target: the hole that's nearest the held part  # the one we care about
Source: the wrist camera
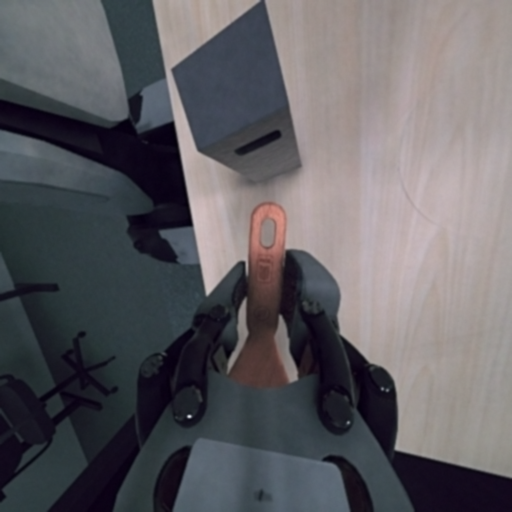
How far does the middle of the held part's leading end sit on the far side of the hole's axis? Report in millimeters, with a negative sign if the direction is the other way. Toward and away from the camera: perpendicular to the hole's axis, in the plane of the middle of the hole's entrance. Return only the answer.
15.0
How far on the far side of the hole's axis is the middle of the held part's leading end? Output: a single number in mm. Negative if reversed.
15.0
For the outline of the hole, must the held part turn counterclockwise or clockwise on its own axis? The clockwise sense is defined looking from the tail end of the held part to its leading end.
Counterclockwise
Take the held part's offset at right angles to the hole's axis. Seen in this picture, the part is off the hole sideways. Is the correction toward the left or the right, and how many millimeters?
Toward the right, 2.4 mm
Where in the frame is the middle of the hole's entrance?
(257, 144)
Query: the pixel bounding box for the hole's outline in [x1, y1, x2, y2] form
[233, 129, 281, 155]
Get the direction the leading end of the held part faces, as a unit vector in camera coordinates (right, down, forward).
[0.06, -0.98, -0.17]
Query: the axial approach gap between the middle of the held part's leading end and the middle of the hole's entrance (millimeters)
31.1 mm
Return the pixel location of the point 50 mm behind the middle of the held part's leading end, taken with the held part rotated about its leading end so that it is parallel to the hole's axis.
(288, 271)
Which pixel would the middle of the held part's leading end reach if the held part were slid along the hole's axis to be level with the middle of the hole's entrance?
(256, 155)
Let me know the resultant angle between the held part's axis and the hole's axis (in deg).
20°
